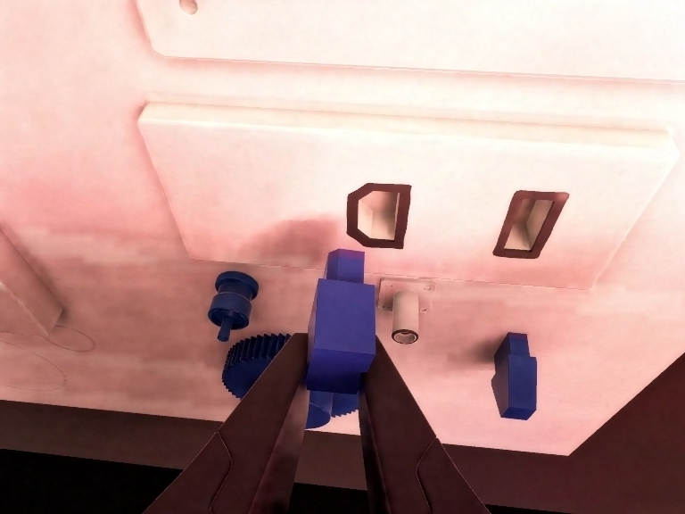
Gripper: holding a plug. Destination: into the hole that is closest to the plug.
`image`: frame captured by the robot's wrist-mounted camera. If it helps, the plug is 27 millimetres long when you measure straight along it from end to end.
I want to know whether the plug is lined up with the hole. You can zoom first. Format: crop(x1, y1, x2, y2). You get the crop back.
crop(210, 120, 490, 400)
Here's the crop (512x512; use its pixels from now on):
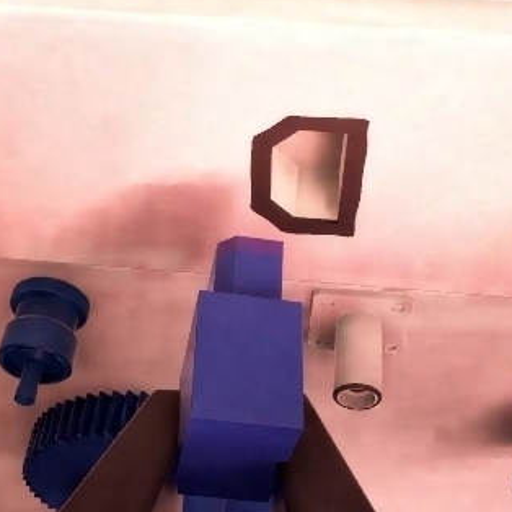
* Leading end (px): (240, 275)
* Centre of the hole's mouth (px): (306, 179)
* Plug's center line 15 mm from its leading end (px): (236, 375)
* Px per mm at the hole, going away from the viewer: 5.0
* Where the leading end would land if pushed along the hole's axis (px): (251, 189)
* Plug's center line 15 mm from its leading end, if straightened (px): (228, 373)
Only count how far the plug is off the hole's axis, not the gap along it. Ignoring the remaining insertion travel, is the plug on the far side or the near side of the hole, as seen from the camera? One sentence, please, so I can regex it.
It is on the far side.
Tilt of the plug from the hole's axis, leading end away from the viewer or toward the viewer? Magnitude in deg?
1° toward
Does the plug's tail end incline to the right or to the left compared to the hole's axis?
Right
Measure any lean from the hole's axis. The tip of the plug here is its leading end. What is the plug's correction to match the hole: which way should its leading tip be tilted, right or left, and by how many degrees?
Right, 4 degrees
